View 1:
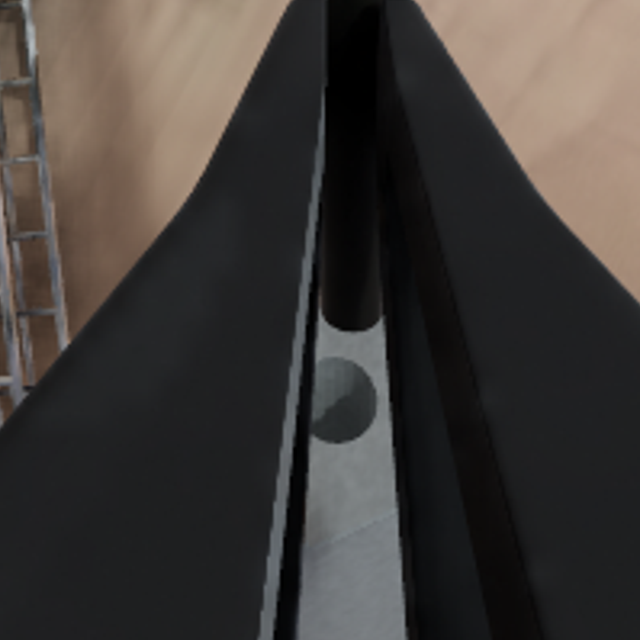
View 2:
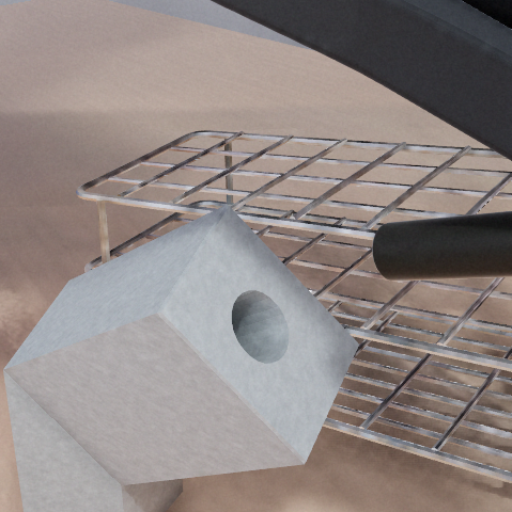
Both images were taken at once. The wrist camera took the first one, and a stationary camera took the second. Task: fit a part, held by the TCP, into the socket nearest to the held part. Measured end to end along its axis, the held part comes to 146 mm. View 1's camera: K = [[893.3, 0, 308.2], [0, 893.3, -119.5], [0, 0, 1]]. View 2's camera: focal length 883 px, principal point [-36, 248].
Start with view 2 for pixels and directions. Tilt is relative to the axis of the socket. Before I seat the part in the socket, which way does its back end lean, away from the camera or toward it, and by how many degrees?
Away from the camera, by 2 degrees.
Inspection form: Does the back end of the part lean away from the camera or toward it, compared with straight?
The back end leans 2° away from the camera.
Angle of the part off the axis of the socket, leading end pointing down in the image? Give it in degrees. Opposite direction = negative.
-14
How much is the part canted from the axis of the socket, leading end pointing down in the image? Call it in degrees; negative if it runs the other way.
-14
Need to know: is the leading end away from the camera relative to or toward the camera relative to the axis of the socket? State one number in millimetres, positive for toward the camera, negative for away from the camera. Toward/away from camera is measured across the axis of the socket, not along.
3
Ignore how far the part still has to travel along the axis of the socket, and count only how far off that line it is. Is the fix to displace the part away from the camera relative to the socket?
Yes
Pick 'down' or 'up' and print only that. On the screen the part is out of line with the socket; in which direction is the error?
up
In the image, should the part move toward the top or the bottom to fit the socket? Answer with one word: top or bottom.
bottom
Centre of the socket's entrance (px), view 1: [335, 398]
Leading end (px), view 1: [351, 311]
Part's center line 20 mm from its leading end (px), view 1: [352, 165]
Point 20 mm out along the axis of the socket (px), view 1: [336, 310]
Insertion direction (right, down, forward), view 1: [0.01, 0.86, 0.51]
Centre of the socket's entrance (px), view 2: [260, 326]
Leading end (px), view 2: [386, 252]
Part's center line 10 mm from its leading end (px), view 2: [464, 246]
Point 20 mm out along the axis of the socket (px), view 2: [366, 294]
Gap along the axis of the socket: 27 mm
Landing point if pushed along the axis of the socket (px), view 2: [239, 302]
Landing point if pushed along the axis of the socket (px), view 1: [348, 435]
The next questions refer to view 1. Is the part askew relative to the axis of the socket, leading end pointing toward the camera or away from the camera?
Toward
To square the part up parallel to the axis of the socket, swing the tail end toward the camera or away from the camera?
Toward
